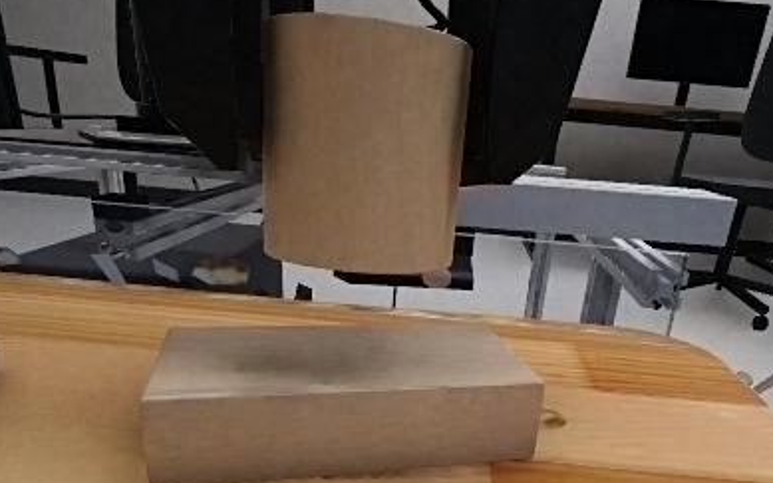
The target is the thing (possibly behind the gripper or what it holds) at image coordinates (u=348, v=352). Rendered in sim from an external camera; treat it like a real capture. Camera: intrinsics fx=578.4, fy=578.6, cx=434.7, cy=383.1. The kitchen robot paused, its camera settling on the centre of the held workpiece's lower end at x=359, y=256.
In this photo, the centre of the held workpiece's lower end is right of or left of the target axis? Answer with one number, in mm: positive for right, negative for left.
1.5

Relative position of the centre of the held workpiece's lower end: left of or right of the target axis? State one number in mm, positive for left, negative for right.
-1.5

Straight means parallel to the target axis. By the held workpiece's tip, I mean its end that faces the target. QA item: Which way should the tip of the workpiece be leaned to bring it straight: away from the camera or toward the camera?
The tip should be leaned 3.8° away from the camera.

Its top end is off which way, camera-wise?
Away from the camera.

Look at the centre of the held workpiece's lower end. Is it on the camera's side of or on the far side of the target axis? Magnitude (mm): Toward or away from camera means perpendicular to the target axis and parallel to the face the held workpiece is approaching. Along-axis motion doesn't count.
0.5 mm to the far side
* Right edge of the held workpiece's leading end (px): x=450, y=262
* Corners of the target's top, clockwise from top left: x=166, y=326, x=486, y=322, x=548, y=381, x=135, y=399
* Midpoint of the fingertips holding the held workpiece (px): x=363, y=168
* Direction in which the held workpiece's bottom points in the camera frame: [-0.09, 0.93, 0.35]
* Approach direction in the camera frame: [-0.08, 0.91, 0.42]
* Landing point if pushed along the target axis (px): x=357, y=351
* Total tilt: 4.0°
